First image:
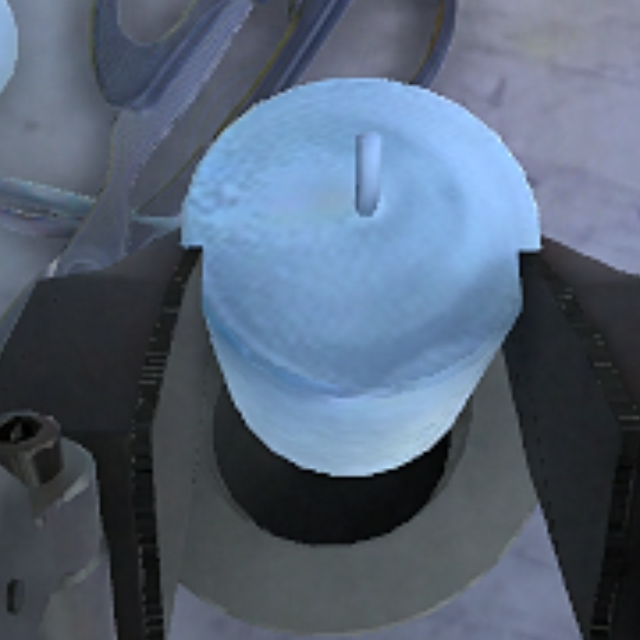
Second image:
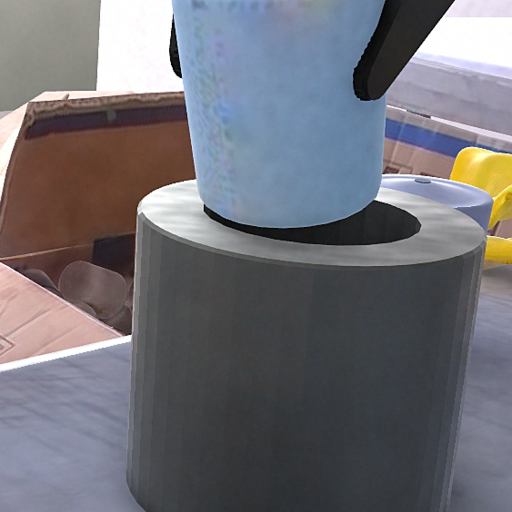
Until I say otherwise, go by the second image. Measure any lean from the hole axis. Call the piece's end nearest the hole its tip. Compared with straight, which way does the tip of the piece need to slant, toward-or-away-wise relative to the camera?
Toward the camera

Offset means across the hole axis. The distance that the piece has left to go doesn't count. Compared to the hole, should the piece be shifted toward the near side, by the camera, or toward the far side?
Toward the far side, 2.8 mm.

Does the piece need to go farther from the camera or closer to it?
Farther from the camera, by 2.8 mm.

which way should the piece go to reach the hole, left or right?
right

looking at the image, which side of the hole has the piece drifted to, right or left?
left

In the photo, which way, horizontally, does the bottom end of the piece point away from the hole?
Right

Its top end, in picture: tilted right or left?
left
